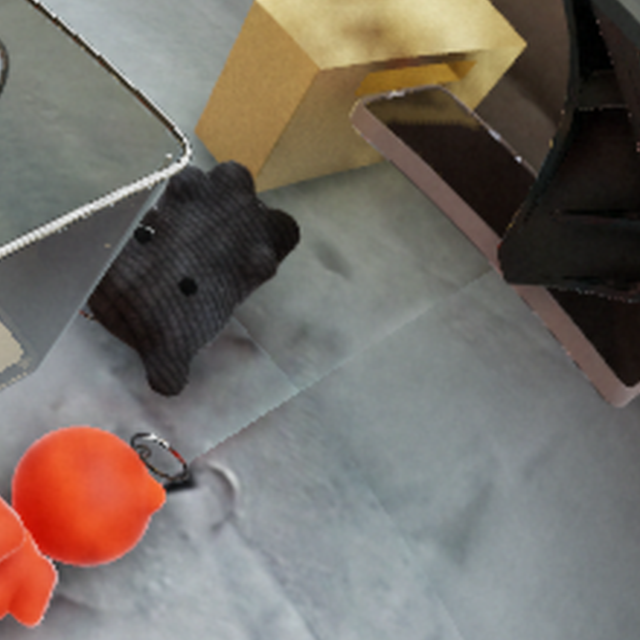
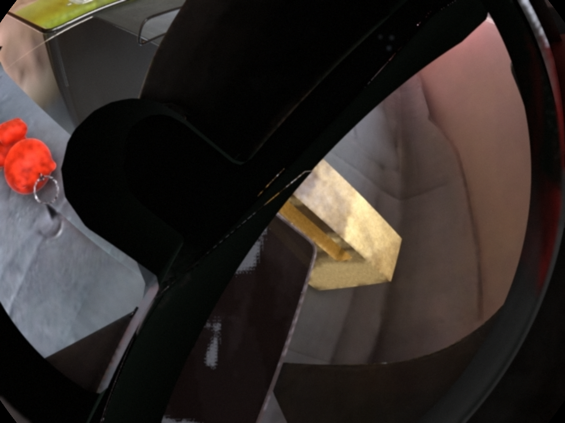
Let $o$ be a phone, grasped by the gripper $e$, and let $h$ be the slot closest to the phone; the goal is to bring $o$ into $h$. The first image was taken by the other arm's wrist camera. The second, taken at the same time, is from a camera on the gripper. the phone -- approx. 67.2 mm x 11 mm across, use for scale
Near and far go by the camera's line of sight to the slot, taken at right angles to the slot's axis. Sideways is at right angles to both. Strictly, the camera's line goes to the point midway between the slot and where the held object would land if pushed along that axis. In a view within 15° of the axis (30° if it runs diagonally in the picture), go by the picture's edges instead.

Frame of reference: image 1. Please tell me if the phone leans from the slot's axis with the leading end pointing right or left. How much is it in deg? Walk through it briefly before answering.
Leading end at (392, 98)
50 mm back along its center line: (489, 188)
If it were straight, that would be at (471, 202)
The difference has a component of 22.1 px right
At about 2.36 px/mm, that's 22.1 / 2.36 = 9.4 mm
Its tail end leans asin(9.4 / 50) = 11° that way, so its leading end points left
So: left, 11°
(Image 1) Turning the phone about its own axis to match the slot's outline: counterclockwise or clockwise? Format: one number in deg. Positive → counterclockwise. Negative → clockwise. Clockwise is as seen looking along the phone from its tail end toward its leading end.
6
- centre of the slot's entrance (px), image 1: (418, 76)
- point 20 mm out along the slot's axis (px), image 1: (450, 115)
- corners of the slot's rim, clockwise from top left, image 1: (367, 73), (478, 59), (462, 80), (352, 96)
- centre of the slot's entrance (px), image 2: (304, 225)
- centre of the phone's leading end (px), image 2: (275, 215)
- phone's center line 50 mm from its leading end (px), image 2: (240, 292)
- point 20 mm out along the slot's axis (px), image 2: (289, 252)
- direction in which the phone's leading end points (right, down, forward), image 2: [0.31, -0.71, 0.63]
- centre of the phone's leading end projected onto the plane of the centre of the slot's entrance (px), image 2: (278, 210)
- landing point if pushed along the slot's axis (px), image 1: (385, 89)
